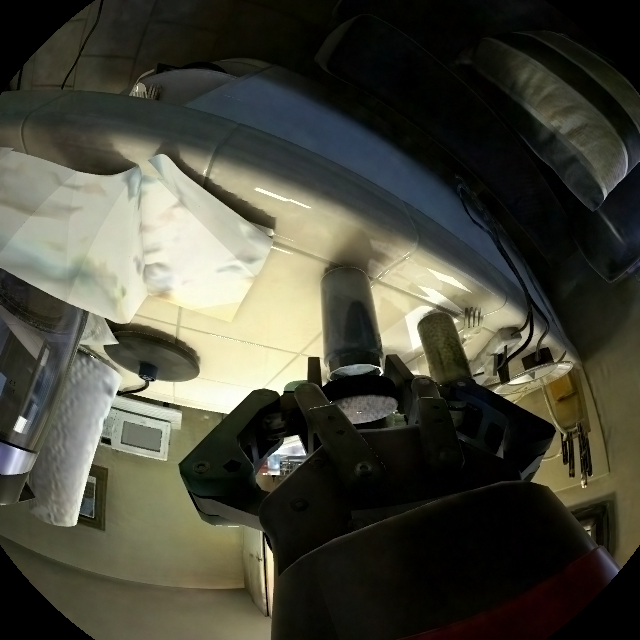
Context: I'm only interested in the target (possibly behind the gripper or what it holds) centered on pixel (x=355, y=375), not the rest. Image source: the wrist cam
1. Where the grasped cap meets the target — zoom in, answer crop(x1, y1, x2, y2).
crop(250, 300, 410, 460)
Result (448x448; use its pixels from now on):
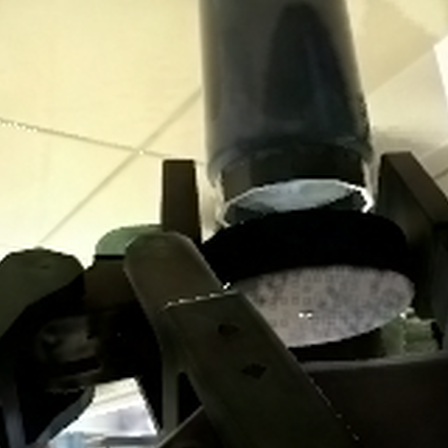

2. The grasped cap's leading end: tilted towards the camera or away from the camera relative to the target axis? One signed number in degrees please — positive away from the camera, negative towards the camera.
+6

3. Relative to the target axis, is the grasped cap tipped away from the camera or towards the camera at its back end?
towards

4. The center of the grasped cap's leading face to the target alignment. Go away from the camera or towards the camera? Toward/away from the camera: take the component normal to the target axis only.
away

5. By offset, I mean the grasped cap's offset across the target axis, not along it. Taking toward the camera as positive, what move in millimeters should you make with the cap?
-24.3 mm
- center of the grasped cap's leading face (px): [299, 258]
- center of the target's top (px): [295, 211]
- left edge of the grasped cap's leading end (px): [192, 269]
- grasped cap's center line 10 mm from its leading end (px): [304, 303]
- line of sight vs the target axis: 69 deg
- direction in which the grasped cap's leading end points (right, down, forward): [-0.03, -0.77, 0.64]
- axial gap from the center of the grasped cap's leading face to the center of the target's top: 19.7 mm
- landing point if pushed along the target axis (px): [290, 171]
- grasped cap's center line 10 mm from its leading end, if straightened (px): [304, 304]
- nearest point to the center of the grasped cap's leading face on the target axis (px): [303, 289]
